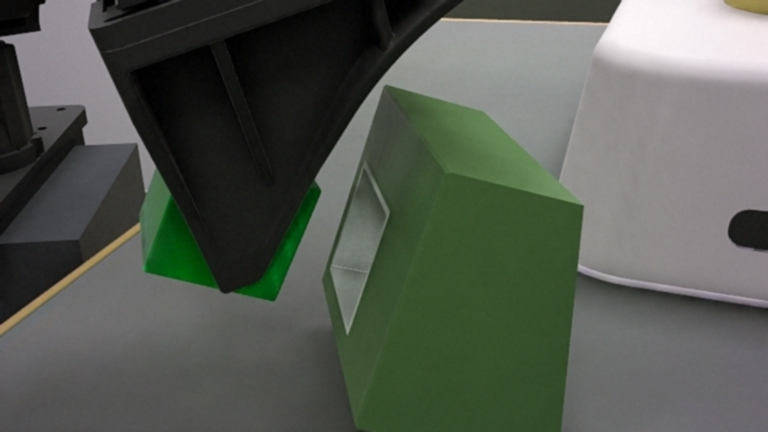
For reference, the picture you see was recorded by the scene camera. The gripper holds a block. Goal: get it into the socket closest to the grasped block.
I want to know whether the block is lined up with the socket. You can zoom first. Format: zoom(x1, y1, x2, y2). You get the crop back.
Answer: zoom(100, 50, 460, 410)
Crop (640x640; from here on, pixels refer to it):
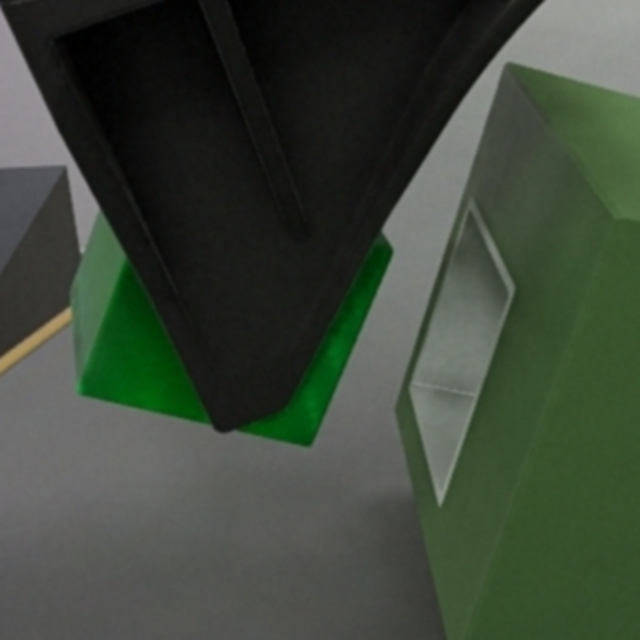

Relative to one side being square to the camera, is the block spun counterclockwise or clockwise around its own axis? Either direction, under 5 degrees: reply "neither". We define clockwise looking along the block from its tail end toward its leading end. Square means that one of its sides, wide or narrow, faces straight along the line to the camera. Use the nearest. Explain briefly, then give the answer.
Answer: Across its leading end, its midline runs from [291, 394] to [369, 207]
Square to the camera, that would run from [300, 406] to [358, 200]
So it's rolled about 20° clockwise
Answer: clockwise

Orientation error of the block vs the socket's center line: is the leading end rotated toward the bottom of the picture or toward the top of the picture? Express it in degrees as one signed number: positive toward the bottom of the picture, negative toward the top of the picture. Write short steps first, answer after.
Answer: Leading end at [329, 303]
30 mm back along its center line: [163, 256]
If it were straight, that would be at [157, 266]
The difference has a component of 10.5 px toward the top of the picture
At about 5.97 px/mm, that's 10.5 / 5.97 = 1.8 mm
Its tail end leans asin(1.8 / 30) = 3° that way, so its leading end points toward the bottom of the picture
Answer: +3

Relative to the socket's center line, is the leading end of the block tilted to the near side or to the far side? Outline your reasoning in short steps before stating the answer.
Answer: If it were straight, the block would be seen about 81° from end-on
It's seen about 72° from end-on
Its tail end leans 81 - 72 = 9° to the near side, so its leading end points to the far side
Answer: far side

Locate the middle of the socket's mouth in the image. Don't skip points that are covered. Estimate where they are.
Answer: [456, 343]

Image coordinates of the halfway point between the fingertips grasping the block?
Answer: [237, 354]

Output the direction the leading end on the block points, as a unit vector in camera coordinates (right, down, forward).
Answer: [0.87, 0.26, 0.43]

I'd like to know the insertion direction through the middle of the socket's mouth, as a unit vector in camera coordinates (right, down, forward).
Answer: [0.94, 0.21, 0.29]

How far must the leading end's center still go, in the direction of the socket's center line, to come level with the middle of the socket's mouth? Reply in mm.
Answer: 23.3 mm

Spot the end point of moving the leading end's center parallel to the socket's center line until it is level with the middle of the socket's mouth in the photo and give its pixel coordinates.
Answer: [455, 330]
